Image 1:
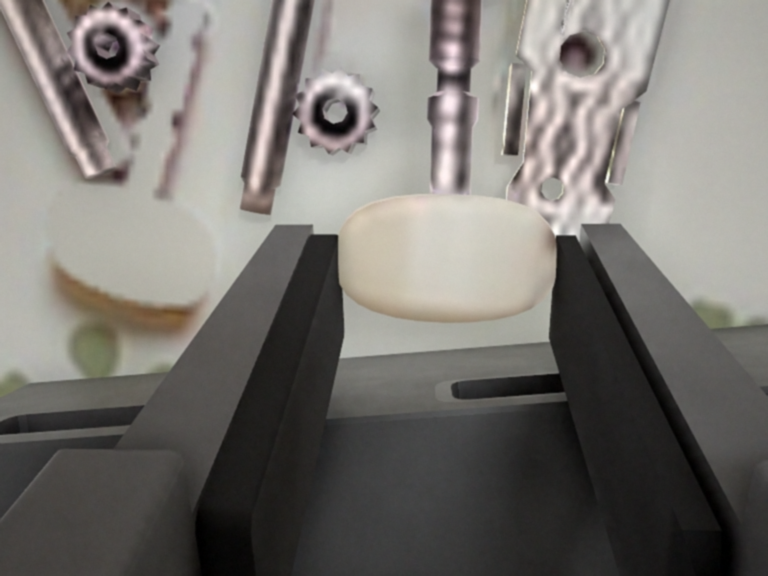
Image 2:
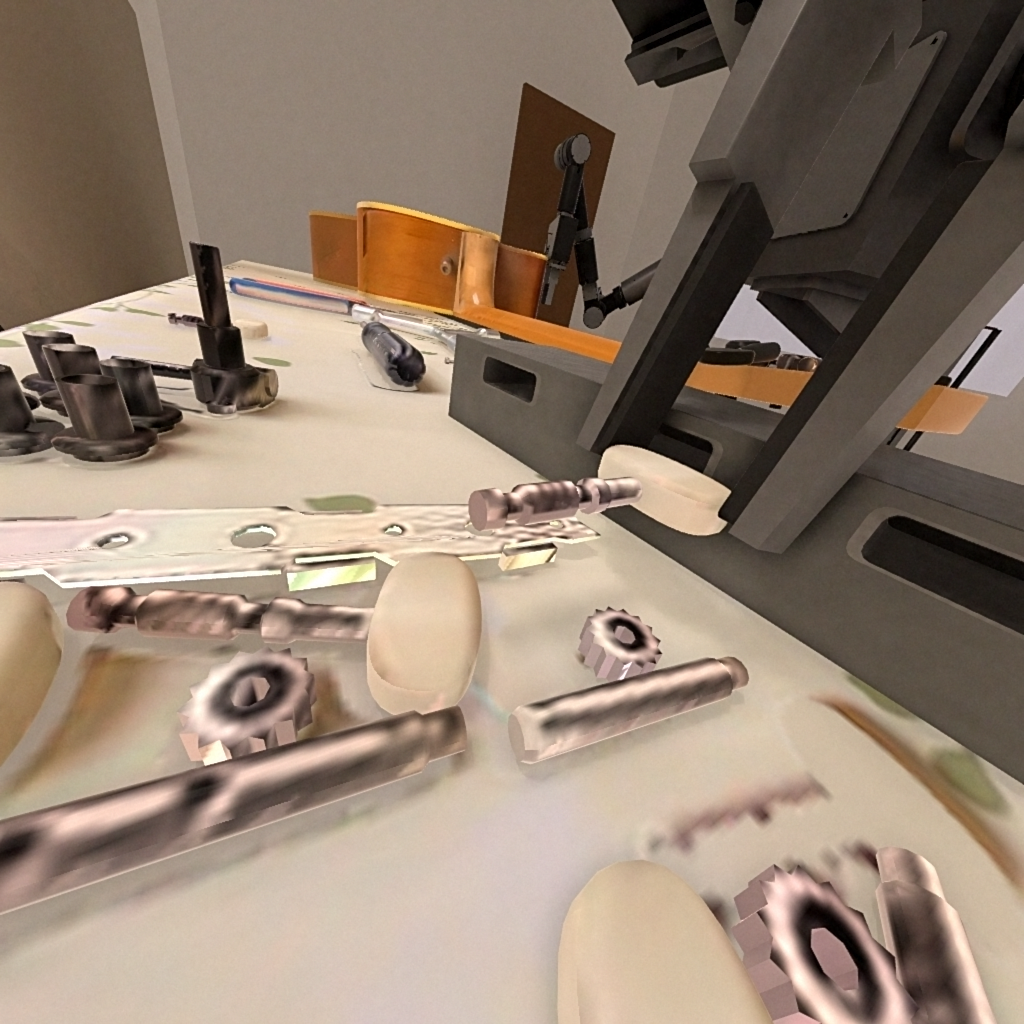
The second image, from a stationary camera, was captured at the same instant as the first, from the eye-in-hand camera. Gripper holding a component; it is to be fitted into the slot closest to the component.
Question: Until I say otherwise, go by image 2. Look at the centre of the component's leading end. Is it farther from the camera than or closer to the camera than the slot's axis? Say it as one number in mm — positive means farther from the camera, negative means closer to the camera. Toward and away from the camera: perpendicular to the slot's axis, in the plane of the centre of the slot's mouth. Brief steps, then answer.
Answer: Image 2: leading end at (683, 482), slot at (651, 439)
Image 1: leading end at (443, 320), slot at (570, 381)
Let g be the gap along the axis, d the offset away from image 2's camera, and s the offset downward in image 2
s ≈ 9.1 mm
In image 2 it looks -5.1 mm out along the axis: 0.51 g + 0.86 d - 0.09 s = -5.1
In image 1 it looks 7.1 mm out along the axis: 0.97 g + 0.17 d + 0.19 s = 7.1
Solving: g = 7.2 mm, d = -9.2 mm
So: -9.2
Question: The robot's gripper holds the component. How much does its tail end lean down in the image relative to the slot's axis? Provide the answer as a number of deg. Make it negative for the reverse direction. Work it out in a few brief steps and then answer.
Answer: Leading end at (683, 482)
30 mm back along its center line: (554, 500)
If it were straight, that would be at (570, 510)
The difference has a component of 12.1 px up in the image
At about 7.45 px/mm, that's 12.1 / 7.45 = 1.6 mm
Its tail end leans asin(1.6 / 30) = 3° that way, so its leading end points down in the image
So: -3
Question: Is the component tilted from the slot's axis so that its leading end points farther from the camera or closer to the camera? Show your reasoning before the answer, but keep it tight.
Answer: Leading end at (683, 482)
30 mm back along its center line: (554, 500)
If it were straight, that would be at (570, 510)
The difference has a component of 15.3 px farther from the camera
At about 5.4 px/mm, that's 15.3 / 5.4 = 2.8 mm
Its tail end leans asin(2.8 / 30) = 5° that way, so its leading end points closer to the camera
So: closer
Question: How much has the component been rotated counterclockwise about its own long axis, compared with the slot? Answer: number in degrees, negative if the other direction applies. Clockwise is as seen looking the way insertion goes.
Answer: 1
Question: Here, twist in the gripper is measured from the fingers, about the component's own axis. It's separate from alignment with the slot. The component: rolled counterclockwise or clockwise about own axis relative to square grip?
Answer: counterclockwise
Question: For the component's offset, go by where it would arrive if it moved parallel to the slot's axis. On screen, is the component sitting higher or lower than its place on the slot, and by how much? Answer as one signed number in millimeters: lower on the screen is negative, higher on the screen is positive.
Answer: -9.1 mm
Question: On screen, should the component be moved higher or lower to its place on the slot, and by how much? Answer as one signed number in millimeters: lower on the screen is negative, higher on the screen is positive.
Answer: +9.1 mm
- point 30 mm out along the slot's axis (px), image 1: (551, 90)
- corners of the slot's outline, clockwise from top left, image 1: (450, 381), (678, 363), (705, 381), (452, 400)
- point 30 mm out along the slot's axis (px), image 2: (549, 450)
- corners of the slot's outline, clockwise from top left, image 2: (611, 403), (716, 443), (698, 482), (600, 436)
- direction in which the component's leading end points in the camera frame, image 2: [0.84, -0.13, 0.53]
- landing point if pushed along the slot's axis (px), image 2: (701, 477)
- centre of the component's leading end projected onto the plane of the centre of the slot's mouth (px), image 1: (449, 384)
